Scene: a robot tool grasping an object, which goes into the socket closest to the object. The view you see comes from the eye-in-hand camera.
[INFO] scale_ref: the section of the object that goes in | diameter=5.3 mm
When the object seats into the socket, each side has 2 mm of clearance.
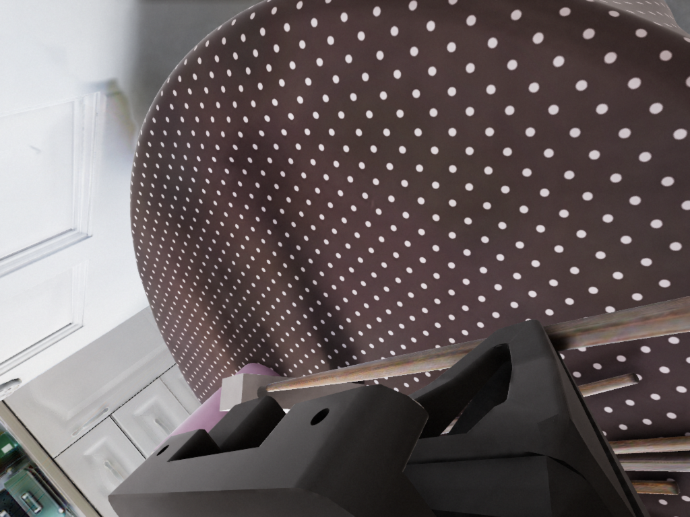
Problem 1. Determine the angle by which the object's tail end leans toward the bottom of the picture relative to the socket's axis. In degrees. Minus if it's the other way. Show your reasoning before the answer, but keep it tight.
Leading end at [268, 387]
50 mm back along its center line: [309, 380]
If it were straight, that would be at [314, 378]
The difference has a component of 1.4 px toward the bottom of the picture
At about 1.88 px/mm, that's 1.4 / 1.88 = 0.7 mm
Its tail end leans asin(0.7 / 50) = 1° that way, so its leading end points toward the top of the picture
Answer: +1
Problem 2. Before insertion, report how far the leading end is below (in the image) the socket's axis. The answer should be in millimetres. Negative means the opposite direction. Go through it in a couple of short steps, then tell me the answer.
Leading end at [268, 387], socket at [263, 393]
Gap along the axis ≈ 3.9 mm
Pushed straight in, it lands at [265, 388]
Its miss has a component of 4.0 px toward the top of the picture
Scale that way ≈ 1.62 px/mm
Offset = 4.0 / 1.62 = 2.5 mm
Answer: -2.5
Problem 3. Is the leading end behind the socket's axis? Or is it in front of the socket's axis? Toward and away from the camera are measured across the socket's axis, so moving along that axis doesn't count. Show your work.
Leading end at [268, 387], socket at [263, 393]
Gap along the axis ≈ 3.9 mm
Pushed straight in, it lands at [265, 388]
Its miss has a component of 2.7 px away from the viewer
Scale that way ≈ 1.4 px/mm
Offset = 2.7 / 1.4 = 1.9 mm
Answer: Behind
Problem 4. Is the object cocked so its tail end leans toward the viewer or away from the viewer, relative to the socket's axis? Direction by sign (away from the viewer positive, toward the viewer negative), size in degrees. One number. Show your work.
If it were straight, the object would be seen about 30° from end-on
It's seen about 26° from end-on
Its tail end leans 30 - 26 = 4° toward the viewer, so its leading end points away from the viewer
Answer: -4
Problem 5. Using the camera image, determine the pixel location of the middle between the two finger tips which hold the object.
[525, 337]
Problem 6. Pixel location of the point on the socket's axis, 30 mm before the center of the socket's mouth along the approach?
[288, 387]
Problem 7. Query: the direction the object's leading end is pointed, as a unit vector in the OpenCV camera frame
[-0.58, 0.31, 0.76]
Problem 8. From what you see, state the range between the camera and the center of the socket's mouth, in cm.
28.8 cm
